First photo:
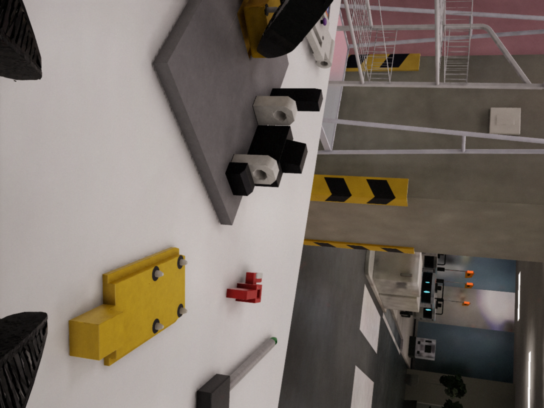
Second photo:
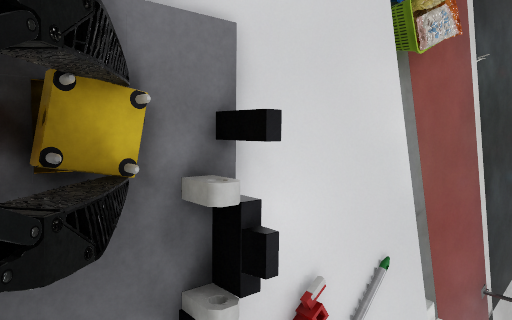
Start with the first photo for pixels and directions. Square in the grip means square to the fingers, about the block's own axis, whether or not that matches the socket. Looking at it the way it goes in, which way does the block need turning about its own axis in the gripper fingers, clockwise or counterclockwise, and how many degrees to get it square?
9° counterclockwise
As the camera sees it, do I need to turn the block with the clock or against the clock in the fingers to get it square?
against
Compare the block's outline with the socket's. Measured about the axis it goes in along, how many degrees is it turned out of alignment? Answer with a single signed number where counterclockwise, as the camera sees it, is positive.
-11 degrees
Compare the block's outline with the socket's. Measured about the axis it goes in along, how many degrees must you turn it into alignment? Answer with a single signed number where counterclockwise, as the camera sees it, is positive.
+11 degrees
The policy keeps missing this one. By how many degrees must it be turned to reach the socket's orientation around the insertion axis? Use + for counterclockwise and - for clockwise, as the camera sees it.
11°
